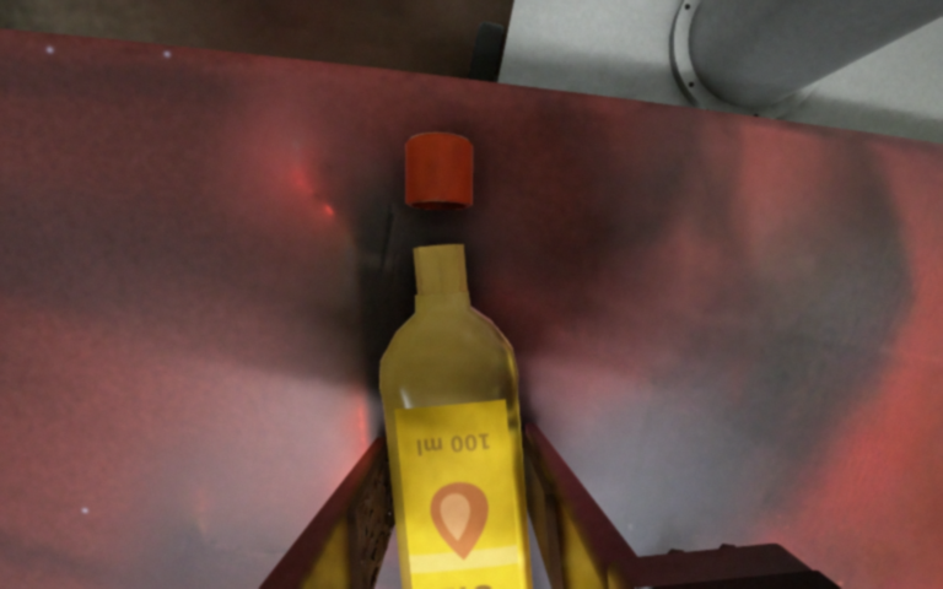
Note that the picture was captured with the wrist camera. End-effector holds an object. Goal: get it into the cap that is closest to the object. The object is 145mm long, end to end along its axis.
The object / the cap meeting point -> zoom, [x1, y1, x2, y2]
[310, 140, 550, 380]
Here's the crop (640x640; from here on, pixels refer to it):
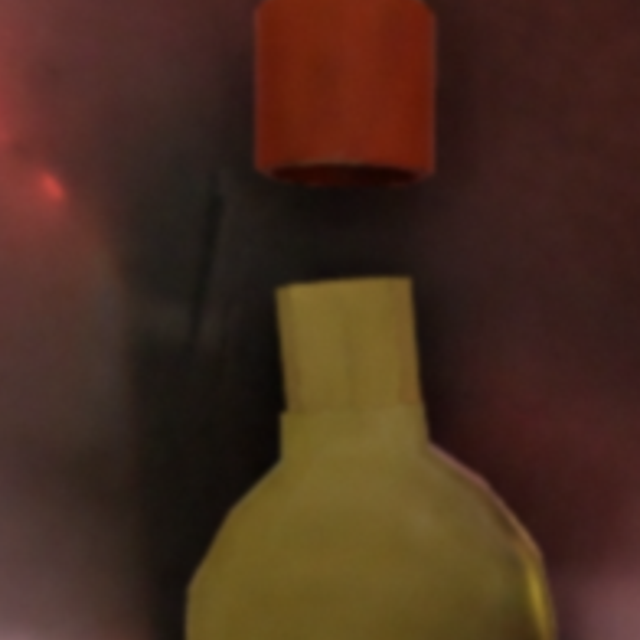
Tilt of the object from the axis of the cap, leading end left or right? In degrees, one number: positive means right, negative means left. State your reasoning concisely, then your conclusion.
Leading end at [343, 283]
30 mm back along its center line: [365, 533]
If it were straight, that would be at [342, 534]
The difference has a component of 23.1 px right
At about 8.32 px/mm, that's 23.1 / 8.32 = 2.8 mm
Its rear end leans asin(2.8 / 30) = 5° that way, so its leading end points left
Final answer: -5
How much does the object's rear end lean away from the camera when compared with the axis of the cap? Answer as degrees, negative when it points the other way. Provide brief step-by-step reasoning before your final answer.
If it were straight, the object would be seen about 87° from end-on
It's seen about 87° from end-on
Its rear end leans 87 - 87 = 0°
Final answer: 0
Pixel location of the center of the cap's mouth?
[345, 175]
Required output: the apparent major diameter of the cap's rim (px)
149
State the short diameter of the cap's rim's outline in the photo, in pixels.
22
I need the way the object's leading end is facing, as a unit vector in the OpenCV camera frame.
[-0.08, -0.99, -0.07]
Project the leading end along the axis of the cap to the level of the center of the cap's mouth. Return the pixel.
[343, 178]
